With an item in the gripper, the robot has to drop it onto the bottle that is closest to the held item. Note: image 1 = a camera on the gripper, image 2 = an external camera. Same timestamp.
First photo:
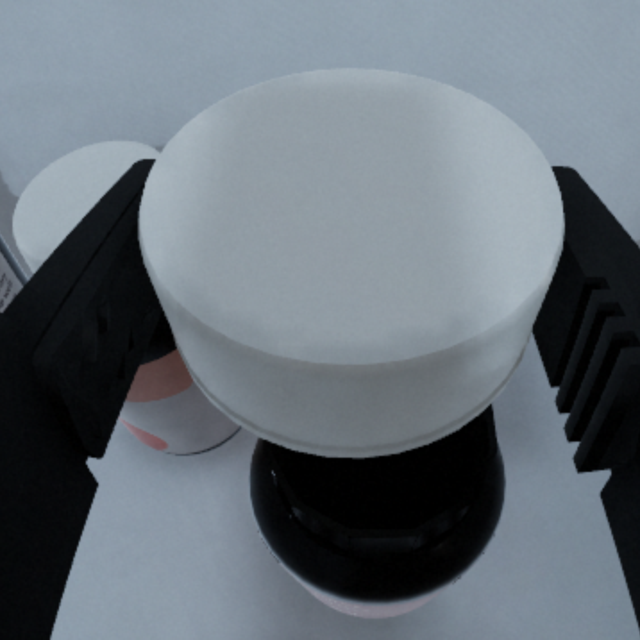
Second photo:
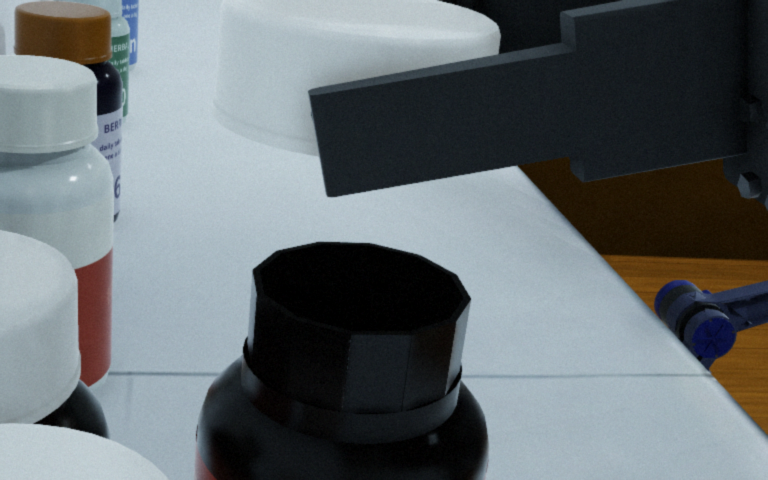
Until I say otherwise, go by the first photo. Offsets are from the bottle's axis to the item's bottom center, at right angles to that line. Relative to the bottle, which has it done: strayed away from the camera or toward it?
away
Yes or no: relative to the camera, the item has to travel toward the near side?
Yes
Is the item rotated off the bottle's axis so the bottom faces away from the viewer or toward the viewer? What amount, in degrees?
0°
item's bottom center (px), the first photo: (351, 283)
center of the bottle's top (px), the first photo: (380, 425)
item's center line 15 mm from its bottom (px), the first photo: (351, 201)
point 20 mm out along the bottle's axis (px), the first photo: (383, 373)
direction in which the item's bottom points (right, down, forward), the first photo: [-0.04, 0.71, 0.70]
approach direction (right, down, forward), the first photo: [-0.03, 0.71, 0.70]
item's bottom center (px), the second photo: (351, 119)
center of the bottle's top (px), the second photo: (361, 284)
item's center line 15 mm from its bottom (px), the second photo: (360, 33)
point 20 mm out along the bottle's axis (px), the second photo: (372, 185)
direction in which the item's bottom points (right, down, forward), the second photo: [-0.11, 0.93, 0.36]
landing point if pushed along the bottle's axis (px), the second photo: (333, 293)
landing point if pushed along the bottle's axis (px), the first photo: (355, 395)
